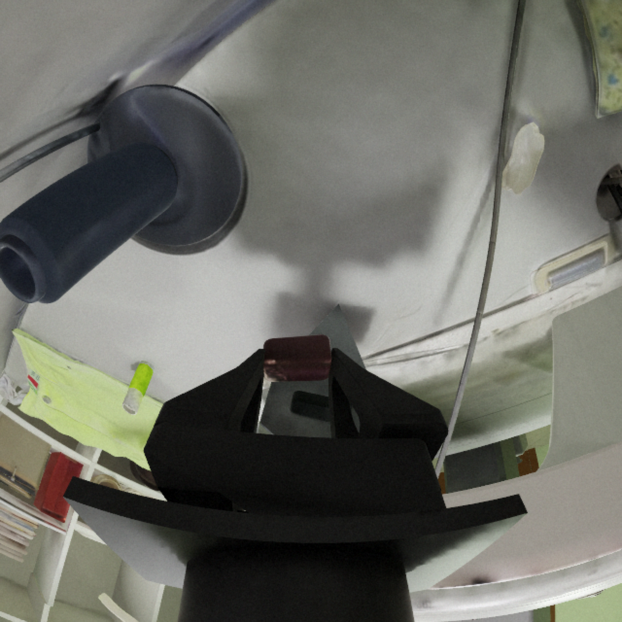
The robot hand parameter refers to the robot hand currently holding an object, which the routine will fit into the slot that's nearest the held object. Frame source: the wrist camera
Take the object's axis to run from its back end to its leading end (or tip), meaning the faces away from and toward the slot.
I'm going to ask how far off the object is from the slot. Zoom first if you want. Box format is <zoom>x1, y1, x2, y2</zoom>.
<zoom>200, 270, 420, 490</zoom>
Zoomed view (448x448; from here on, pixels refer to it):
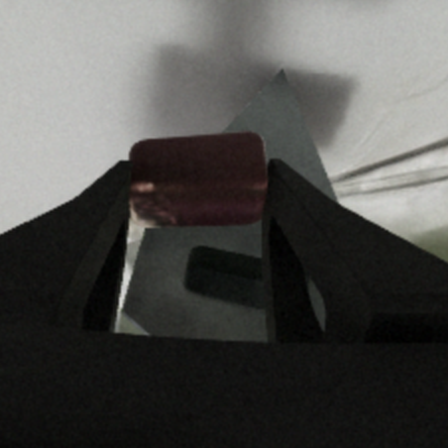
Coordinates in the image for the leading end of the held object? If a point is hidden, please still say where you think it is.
(196, 204)
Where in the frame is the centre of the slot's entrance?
(247, 280)
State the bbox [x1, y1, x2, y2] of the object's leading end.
[134, 175, 260, 232]
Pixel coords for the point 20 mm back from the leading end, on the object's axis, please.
(190, 164)
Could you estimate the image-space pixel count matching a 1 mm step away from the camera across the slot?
3.2
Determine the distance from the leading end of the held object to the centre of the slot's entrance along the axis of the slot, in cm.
2.24 cm
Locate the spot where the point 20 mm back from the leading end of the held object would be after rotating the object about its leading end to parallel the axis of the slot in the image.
(207, 155)
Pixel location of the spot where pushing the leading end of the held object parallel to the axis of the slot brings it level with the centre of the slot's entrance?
(187, 248)
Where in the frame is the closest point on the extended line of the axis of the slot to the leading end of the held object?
(263, 238)
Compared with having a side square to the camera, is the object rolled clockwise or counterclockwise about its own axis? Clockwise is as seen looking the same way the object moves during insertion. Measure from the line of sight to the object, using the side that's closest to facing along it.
Clockwise
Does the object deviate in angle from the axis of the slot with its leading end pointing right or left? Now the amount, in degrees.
Right, 8°
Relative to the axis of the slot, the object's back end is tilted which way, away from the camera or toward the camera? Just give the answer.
Toward
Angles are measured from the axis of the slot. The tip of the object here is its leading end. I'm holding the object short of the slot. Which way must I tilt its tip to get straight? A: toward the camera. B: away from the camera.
A
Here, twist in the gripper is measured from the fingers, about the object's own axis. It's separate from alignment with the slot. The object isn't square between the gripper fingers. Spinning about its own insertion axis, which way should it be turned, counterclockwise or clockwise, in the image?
clockwise
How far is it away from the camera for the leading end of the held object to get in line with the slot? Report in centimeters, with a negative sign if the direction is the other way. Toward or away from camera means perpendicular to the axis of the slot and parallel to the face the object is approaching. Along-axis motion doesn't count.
-0.43
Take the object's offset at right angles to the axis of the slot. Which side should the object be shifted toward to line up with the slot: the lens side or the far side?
the lens side
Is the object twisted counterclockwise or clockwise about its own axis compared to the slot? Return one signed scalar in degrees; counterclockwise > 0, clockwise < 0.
13
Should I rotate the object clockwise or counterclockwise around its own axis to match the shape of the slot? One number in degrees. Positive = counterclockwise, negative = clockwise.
-13
